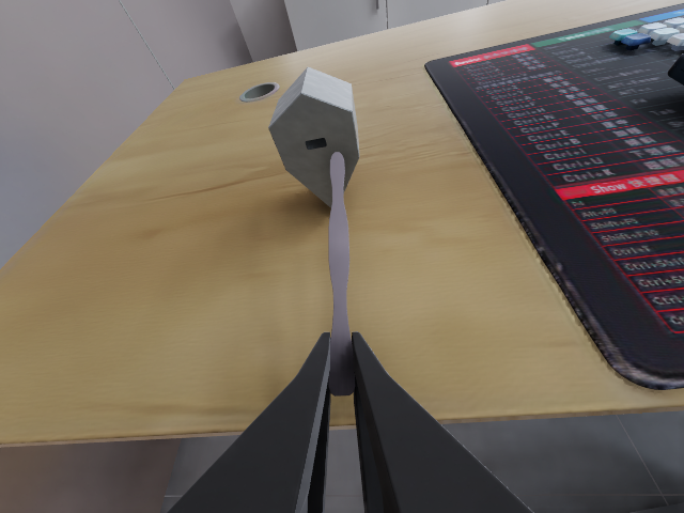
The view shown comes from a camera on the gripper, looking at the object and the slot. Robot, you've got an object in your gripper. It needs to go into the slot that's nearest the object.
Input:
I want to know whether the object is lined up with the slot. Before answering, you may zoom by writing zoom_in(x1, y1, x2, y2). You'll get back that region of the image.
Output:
zoom_in(280, 100, 390, 210)
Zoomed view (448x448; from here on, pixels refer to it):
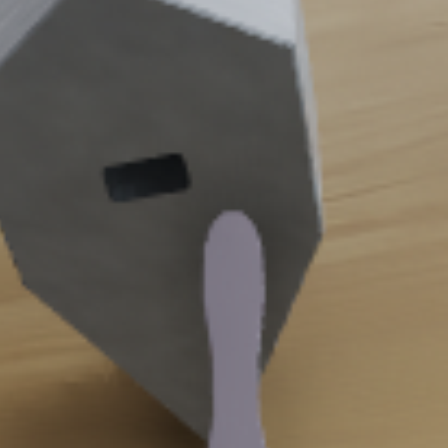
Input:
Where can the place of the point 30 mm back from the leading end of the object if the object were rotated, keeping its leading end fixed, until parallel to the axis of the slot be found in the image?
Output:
(227, 352)
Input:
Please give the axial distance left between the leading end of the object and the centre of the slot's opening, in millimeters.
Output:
19 mm
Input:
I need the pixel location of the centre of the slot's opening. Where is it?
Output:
(146, 178)
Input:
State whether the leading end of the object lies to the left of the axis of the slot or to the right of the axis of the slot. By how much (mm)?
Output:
right, 13 mm
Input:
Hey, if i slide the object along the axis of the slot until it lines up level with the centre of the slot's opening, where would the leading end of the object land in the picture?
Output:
(234, 141)
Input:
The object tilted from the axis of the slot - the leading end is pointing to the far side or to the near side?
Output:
near side
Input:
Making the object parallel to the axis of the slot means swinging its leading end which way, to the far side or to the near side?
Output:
far side
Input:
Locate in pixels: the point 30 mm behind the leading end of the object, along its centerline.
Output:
(235, 388)
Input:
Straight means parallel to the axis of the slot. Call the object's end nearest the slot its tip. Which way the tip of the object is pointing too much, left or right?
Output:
It points too much to the left.
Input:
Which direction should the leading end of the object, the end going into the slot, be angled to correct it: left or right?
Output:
right
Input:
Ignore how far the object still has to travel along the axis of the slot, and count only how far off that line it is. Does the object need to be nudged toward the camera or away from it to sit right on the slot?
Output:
Away from it
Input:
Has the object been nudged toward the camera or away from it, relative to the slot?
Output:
Toward it
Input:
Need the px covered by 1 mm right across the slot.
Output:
6.7
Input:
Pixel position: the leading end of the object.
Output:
(231, 212)
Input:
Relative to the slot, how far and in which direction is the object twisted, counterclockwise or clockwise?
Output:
It's twisted 9° clockwise.
